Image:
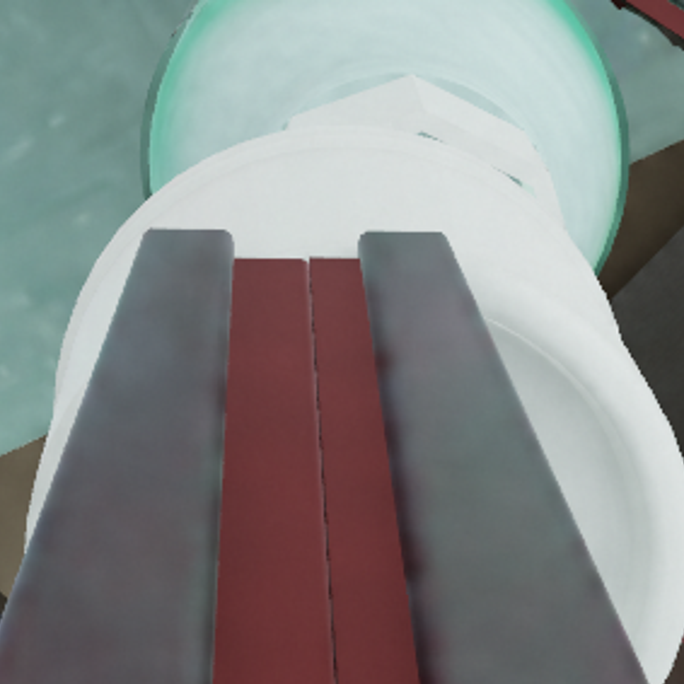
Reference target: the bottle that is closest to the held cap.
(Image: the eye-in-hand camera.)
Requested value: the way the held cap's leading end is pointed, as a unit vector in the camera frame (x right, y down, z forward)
[-0.06, -0.38, 0.92]
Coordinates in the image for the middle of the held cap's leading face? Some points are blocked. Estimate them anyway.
[341, 403]
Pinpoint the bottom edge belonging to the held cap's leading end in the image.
[343, 655]
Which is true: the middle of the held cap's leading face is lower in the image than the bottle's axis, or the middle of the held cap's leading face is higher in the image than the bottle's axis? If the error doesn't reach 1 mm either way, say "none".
higher
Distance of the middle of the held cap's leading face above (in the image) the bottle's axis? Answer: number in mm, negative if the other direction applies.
1.9
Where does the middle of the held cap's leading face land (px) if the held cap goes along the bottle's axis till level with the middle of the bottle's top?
[333, 266]
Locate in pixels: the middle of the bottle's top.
[410, 291]
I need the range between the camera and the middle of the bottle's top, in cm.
13.5 cm
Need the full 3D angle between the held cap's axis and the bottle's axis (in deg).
1°
